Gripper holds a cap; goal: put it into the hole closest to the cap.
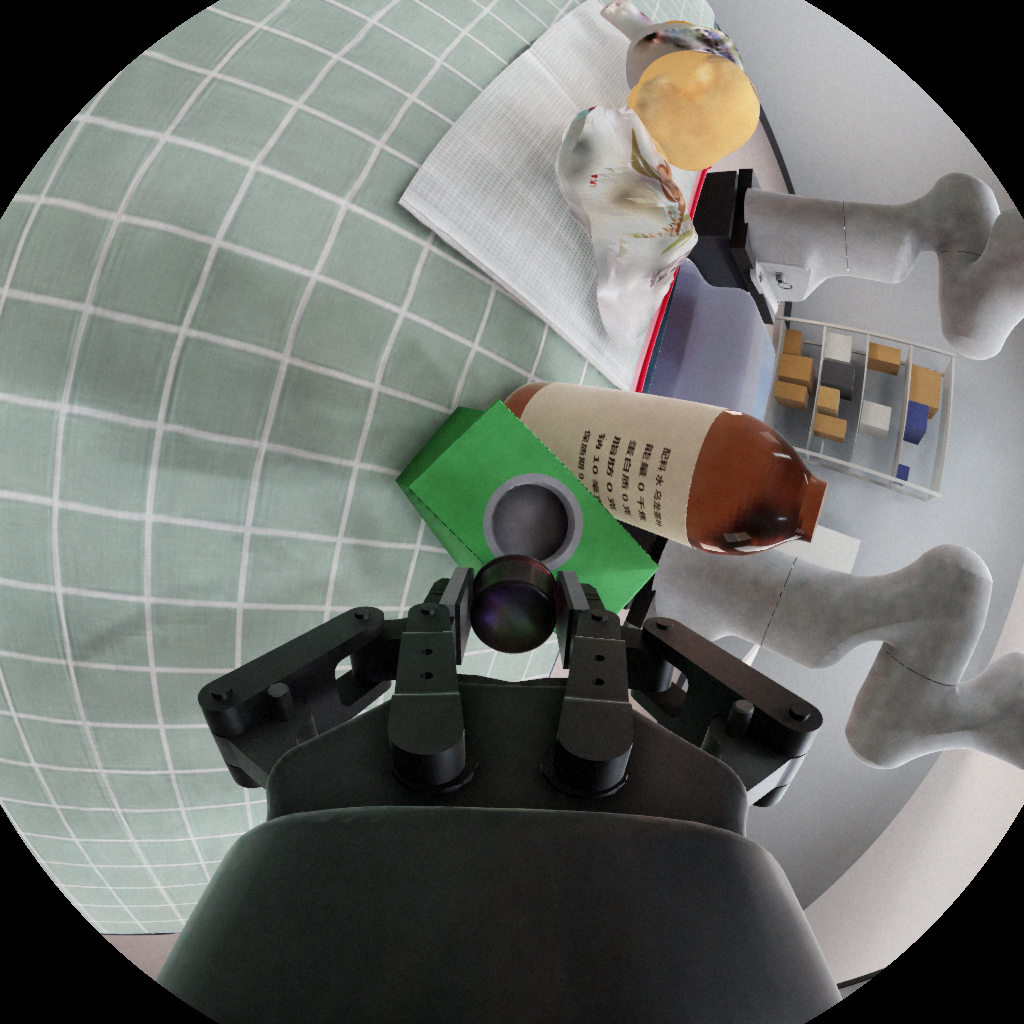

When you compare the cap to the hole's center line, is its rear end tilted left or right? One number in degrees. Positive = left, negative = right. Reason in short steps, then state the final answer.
Leading end at (514, 592)
20 mm back along its center line: (512, 619)
If it were straight, that would be at (521, 603)
The difference has a component of 8.0 px left
At about 2.88 px/mm, that's 8.0 / 2.88 = 2.8 mm
Its rear end leans asin(2.8 / 20) = 8° that way, so its leading end points right
Answer: 8
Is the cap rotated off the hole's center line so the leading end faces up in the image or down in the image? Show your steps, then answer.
Leading end at (514, 592)
20 mm back along its center line: (512, 619)
If it were straight, that would be at (521, 603)
The difference has a component of 17.2 px down in the image
At about 2.79 px/mm, that's 17.2 / 2.79 = 6.2 mm
Its rear end leans asin(6.2 / 20) = 18° that way, so its leading end points up in the image
Answer: Up
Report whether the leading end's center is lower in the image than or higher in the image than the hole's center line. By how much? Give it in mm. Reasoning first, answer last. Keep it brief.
Leading end at (514, 592), hole at (533, 523)
Gap along the axis ≈ 11.2 mm
Pushed straight in, it lands at (511, 588)
Its miss has a component of 64.4 px down in the image
Scale that way ≈ 2.38 px/mm
Offset = 64.4 / 2.38 = 27.1 mm
Answer: Lower, 27.1 mm
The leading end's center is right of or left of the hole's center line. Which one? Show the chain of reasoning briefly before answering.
Leading end at (514, 592), hole at (533, 523)
Gap along the axis ≈ 11.2 mm
Pushed straight in, it lands at (511, 588)
Its miss has a component of 22.0 px left
Scale that way ≈ 2.37 px/mm
Offset = 22.0 / 2.37 = 9.3 mm
Answer: Left
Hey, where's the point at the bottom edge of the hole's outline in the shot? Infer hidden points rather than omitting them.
(533, 566)
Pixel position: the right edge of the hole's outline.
(575, 523)
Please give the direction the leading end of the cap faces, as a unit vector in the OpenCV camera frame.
[0.04, -0.29, 0.96]
